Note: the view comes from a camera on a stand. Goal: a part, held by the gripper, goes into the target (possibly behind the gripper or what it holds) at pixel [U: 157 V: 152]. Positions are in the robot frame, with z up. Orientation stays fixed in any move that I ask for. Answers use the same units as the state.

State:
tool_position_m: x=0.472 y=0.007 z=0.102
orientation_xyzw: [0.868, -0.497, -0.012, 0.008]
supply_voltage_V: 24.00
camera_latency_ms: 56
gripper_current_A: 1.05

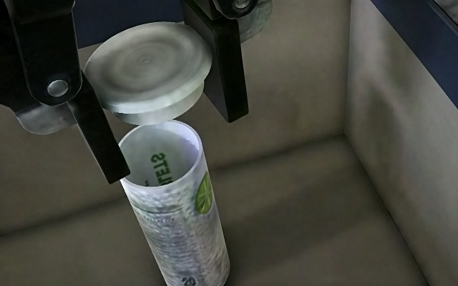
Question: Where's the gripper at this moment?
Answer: x=0.472 y=0.007 z=0.102
